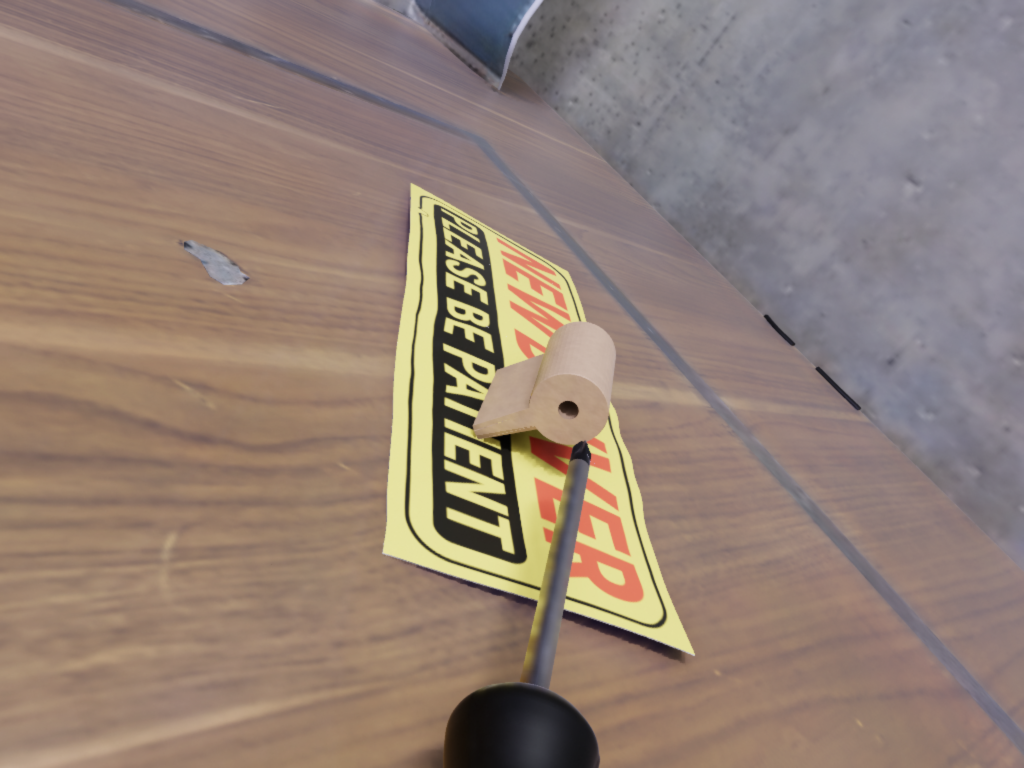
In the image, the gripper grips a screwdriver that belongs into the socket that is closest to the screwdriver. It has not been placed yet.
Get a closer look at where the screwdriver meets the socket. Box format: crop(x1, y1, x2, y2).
crop(530, 390, 650, 510)
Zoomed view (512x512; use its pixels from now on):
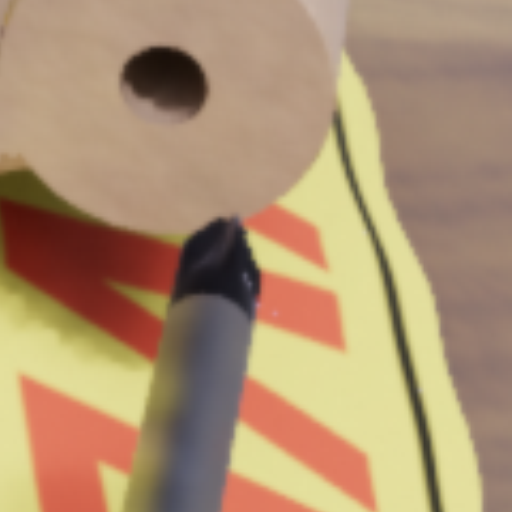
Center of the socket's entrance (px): [163, 86]
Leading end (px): [230, 223]
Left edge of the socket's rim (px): [119, 77]
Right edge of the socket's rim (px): [207, 95]
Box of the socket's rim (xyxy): [119, 46, 207, 125]
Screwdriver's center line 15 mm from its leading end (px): [205, 339]
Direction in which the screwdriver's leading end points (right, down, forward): [0.18, -0.45, 0.87]
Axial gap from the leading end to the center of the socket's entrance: 21 mm
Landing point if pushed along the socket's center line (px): [253, 88]
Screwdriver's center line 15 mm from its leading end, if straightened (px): [211, 333]
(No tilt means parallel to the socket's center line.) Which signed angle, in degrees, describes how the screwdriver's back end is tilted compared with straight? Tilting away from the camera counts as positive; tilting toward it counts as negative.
+2°
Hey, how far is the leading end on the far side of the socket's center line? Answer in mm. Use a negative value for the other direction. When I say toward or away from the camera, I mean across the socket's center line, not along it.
-1
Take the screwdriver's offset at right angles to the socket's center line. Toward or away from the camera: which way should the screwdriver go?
Away from the camera
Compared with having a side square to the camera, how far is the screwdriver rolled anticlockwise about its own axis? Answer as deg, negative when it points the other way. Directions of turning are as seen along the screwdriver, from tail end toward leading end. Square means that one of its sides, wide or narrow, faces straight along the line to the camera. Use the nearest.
27
